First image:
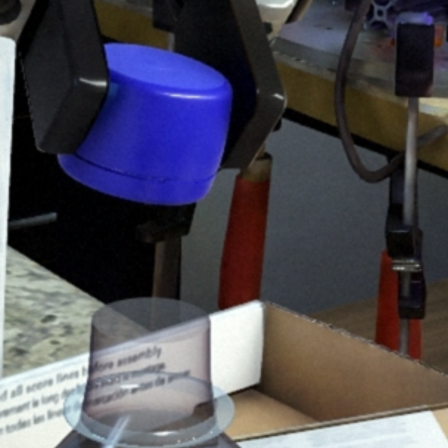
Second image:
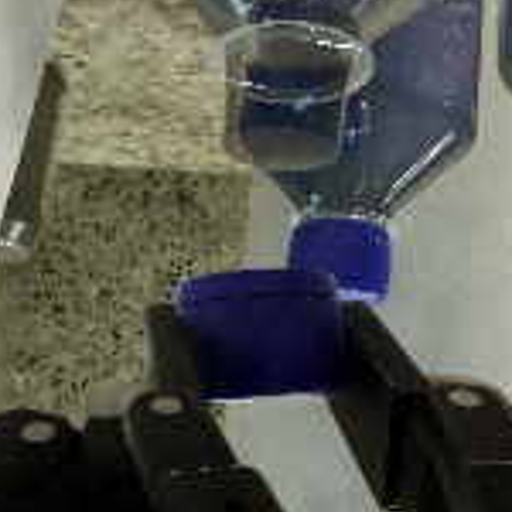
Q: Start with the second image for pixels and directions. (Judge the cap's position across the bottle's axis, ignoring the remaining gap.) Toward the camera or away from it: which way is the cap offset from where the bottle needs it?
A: Toward
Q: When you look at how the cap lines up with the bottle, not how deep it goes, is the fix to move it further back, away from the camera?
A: Yes
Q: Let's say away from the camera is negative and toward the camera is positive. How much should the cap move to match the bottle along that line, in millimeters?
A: -3.7 mm
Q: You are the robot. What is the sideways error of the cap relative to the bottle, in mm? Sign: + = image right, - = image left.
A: -2.5 mm
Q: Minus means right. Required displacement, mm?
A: -2.5 mm
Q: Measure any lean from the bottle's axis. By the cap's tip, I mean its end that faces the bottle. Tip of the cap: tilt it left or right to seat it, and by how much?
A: Right by 10°
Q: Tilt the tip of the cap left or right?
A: Right
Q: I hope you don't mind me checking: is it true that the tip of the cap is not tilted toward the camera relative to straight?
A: No
